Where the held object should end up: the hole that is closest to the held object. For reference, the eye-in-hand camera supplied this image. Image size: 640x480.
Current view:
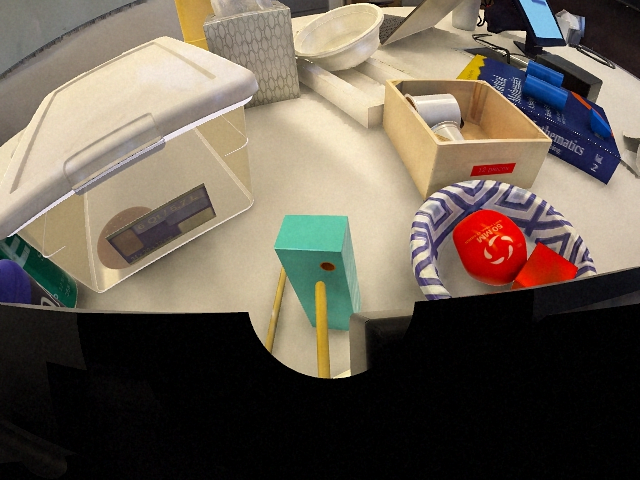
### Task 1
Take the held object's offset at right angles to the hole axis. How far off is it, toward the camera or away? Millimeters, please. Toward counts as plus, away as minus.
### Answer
-4.6 mm
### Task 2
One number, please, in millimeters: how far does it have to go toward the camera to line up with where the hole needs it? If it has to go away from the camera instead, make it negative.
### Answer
+4.6 mm
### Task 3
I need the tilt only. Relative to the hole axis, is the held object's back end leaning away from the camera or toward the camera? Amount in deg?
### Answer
2° toward
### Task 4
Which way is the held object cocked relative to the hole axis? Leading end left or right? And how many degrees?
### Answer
13° left
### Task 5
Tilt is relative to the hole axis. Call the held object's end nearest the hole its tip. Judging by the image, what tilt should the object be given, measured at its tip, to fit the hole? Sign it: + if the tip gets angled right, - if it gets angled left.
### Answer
13°
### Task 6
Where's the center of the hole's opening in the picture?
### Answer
(327, 266)
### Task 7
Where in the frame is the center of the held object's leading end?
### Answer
(320, 283)
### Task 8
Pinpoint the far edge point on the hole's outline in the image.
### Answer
(326, 270)
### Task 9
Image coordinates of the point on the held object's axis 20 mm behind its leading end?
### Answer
(321, 324)
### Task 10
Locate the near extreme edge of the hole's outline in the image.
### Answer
(328, 263)
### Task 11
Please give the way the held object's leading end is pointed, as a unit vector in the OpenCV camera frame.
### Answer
[-0.03, -0.78, 0.62]
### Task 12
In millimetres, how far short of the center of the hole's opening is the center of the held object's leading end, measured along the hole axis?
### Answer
6.5 mm
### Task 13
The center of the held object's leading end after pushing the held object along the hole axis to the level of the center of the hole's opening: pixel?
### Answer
(322, 271)
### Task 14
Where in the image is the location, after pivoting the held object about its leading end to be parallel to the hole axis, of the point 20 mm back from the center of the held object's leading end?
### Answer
(311, 323)
